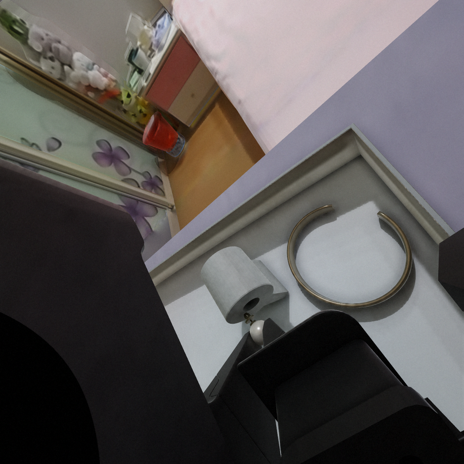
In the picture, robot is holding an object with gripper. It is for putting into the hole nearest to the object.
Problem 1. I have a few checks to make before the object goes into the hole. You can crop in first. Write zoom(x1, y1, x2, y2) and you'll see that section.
zoom(190, 260, 290, 360)
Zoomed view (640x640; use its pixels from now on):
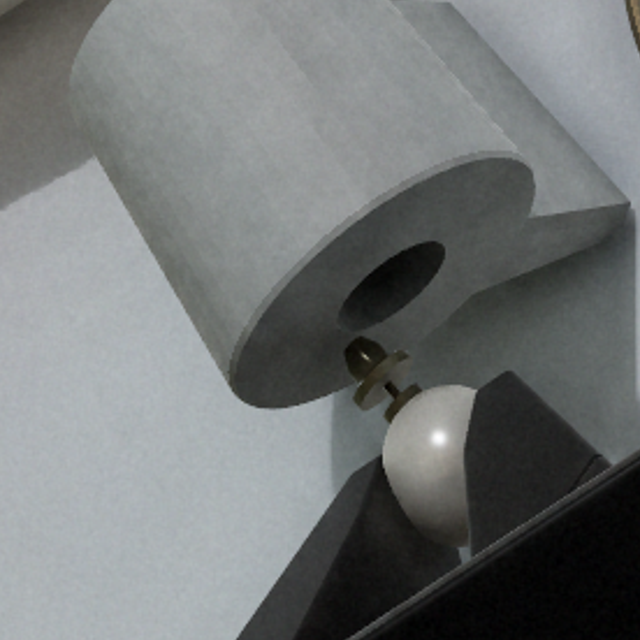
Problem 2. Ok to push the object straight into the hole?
Not yet. Tilt the object's back end 7 degrees left and 4 degrees to the near side, pivoting on its leading end. Move the object 6.2 mm right and 1.8 mm to the near side. Then guide it straight in.
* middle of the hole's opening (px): [392, 287]
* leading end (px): [351, 343]
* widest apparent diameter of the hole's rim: 133 px
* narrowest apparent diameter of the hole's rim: 48 px
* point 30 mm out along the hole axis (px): [604, 585]
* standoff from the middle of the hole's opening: 1.3 mm
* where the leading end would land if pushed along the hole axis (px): [344, 332]
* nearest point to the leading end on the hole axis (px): [399, 298]
